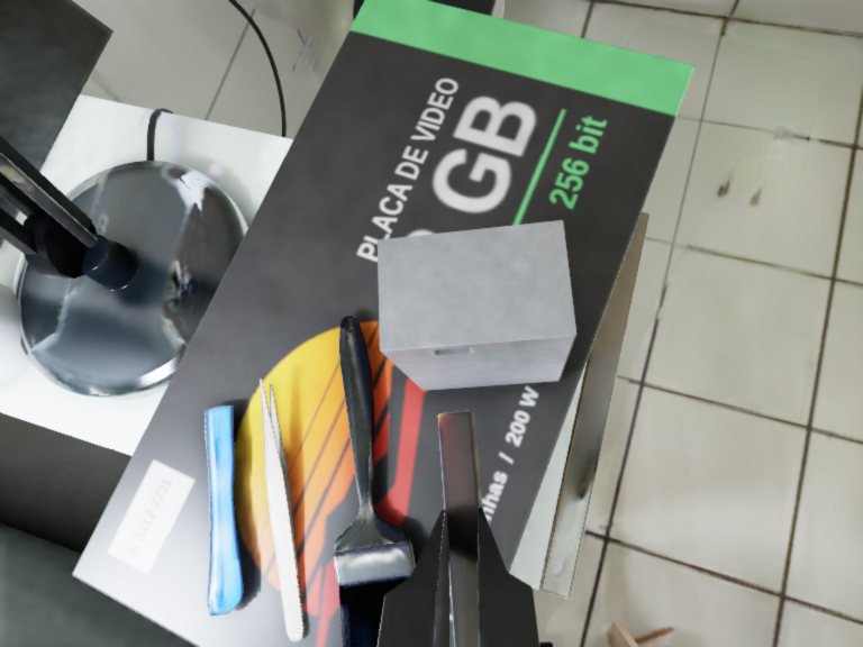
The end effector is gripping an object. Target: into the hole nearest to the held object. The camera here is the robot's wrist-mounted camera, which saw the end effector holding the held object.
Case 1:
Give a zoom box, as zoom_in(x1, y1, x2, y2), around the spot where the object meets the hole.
zoom_in(360, 320, 590, 550)
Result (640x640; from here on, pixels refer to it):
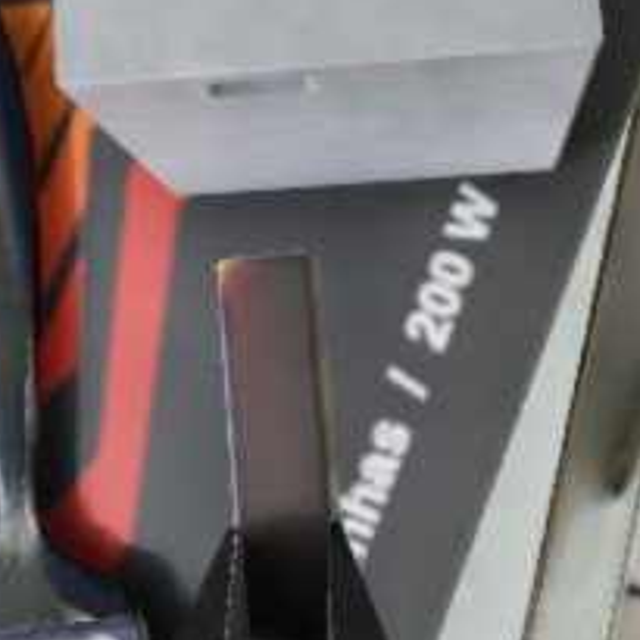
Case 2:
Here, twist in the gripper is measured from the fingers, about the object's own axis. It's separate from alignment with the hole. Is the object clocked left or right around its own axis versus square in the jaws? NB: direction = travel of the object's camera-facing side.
Left
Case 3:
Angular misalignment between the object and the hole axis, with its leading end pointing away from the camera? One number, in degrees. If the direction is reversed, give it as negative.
0
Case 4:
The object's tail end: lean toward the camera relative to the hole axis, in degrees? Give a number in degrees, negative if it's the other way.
0
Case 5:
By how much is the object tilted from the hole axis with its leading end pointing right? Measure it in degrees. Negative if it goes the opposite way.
-1
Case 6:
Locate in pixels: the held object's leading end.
(268, 257)
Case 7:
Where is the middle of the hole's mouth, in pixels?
(259, 87)
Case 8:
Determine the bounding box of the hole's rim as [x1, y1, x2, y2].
[201, 75, 315, 98]
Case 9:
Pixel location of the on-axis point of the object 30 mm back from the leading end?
(291, 550)
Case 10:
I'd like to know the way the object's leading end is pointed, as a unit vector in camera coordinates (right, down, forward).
[-0.07, -0.96, 0.28]
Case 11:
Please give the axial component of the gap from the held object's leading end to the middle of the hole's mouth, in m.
0.0188 m
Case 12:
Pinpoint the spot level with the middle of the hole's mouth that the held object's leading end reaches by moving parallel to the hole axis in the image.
(258, 88)
